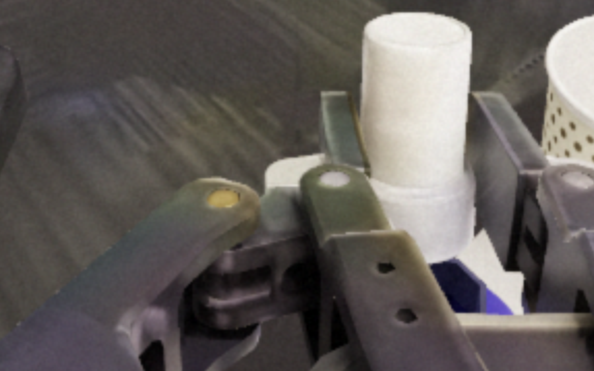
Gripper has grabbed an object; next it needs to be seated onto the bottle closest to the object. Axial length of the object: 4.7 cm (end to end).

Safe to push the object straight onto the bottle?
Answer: Not yet. Swing the object's rear end 3° to the right and 13° toward the viewer, pivoting on its leading end. Shift the object 9 mm to the right and 4 mm toward the viewer. Then push it straight on.

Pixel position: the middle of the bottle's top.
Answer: [437, 292]

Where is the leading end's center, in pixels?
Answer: [407, 225]

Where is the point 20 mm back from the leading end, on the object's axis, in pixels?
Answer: [411, 147]

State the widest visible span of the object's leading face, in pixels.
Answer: 131 px

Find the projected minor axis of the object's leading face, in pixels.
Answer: 73 px

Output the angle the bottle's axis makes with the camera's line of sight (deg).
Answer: 38°

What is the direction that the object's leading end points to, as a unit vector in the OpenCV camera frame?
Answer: [0.02, 0.92, 0.38]

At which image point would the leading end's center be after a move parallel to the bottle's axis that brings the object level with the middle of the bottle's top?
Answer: [401, 271]

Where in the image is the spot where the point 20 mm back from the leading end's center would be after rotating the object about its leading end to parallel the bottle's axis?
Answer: [414, 160]

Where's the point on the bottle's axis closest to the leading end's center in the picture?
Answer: [445, 246]

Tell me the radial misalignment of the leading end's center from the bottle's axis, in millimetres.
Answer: 10 mm
